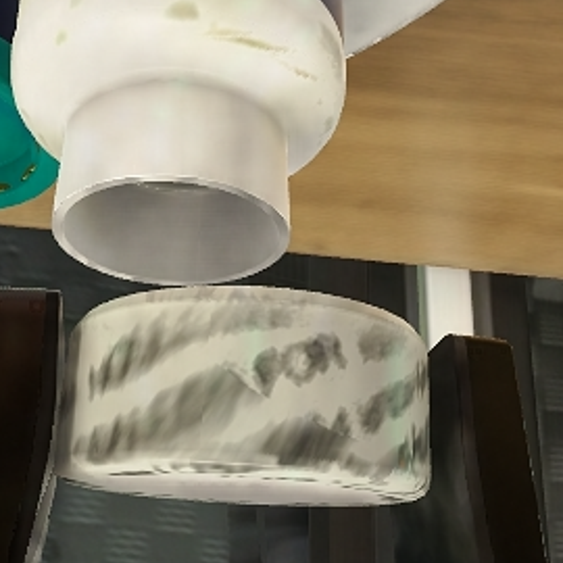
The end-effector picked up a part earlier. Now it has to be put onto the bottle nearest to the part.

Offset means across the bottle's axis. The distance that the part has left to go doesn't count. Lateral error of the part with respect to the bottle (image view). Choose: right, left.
Right
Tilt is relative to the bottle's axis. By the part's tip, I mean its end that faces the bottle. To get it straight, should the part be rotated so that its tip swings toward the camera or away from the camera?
Away from the camera
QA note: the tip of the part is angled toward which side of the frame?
Right
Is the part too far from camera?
No
